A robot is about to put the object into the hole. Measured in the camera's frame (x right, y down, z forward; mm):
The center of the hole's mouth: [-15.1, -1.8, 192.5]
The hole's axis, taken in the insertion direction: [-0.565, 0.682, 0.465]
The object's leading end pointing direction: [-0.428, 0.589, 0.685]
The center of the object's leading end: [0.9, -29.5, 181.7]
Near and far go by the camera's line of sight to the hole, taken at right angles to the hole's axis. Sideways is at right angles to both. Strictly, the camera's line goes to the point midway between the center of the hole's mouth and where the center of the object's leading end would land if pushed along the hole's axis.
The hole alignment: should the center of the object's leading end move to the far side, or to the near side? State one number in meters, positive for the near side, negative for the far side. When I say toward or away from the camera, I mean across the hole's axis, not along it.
+0.0056
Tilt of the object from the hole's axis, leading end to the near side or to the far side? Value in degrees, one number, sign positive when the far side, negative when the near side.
+15
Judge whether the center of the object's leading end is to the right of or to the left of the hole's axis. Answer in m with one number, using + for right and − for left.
-0.0048
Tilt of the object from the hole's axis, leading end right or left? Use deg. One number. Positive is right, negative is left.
+4
